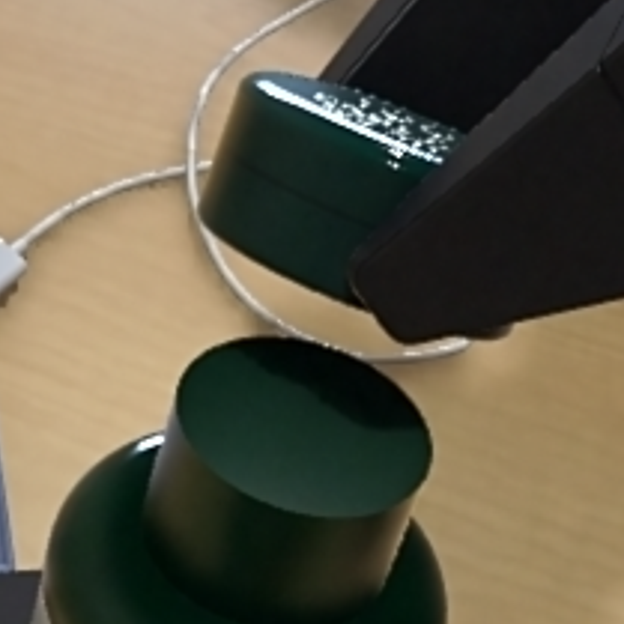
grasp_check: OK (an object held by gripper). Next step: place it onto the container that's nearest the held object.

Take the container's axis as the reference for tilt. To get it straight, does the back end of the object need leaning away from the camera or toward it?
Toward the camera
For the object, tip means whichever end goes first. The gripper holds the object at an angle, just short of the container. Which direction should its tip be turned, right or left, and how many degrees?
Right, 2 degrees
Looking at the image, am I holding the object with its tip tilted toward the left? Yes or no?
Yes
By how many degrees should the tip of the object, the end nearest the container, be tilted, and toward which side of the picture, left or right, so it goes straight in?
2° to the right
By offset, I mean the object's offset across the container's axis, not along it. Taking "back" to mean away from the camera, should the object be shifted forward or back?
forward
